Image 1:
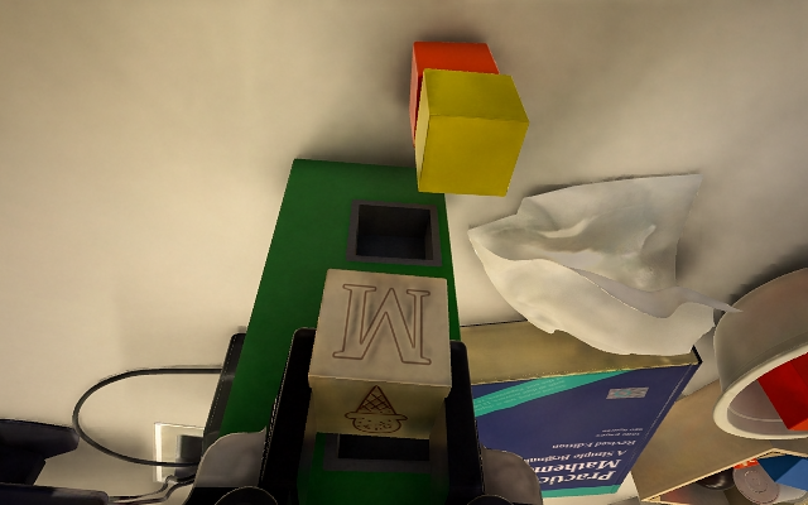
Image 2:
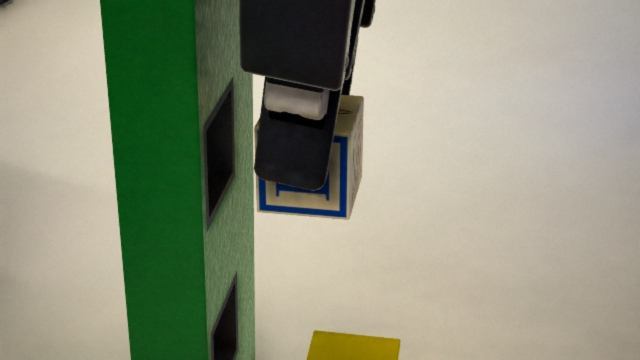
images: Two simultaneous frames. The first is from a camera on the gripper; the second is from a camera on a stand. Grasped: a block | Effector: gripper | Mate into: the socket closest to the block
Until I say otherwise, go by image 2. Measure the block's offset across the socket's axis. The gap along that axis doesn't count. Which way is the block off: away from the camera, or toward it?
away
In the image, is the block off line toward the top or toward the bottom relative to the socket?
Toward the top
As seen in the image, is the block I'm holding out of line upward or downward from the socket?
upward
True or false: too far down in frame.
False
